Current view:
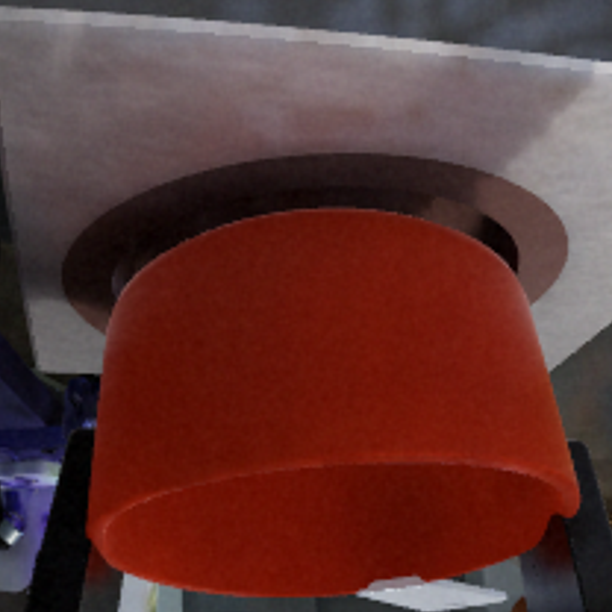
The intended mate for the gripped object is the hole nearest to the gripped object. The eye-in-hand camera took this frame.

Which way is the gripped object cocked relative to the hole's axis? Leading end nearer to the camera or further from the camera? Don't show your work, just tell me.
Further
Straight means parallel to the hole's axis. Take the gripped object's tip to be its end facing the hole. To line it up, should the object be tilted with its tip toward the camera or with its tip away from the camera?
Tilt it 7.6° with its tip toward the camera.
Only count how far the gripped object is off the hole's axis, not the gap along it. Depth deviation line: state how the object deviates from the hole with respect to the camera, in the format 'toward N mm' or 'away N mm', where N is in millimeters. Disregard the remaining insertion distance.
toward 7.8 mm
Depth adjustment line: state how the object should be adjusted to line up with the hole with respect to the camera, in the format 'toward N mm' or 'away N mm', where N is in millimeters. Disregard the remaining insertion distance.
away 7.8 mm
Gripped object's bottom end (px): (317, 317)
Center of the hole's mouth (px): (317, 289)
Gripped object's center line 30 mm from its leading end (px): (333, 519)
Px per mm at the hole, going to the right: 6.5
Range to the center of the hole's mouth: 14.2 cm
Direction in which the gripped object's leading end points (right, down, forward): [-0.10, -0.79, 0.60]
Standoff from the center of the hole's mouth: 7.8 mm
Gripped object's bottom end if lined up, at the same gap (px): (320, 336)
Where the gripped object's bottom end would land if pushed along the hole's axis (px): (313, 267)
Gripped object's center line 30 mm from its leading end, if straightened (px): (334, 526)
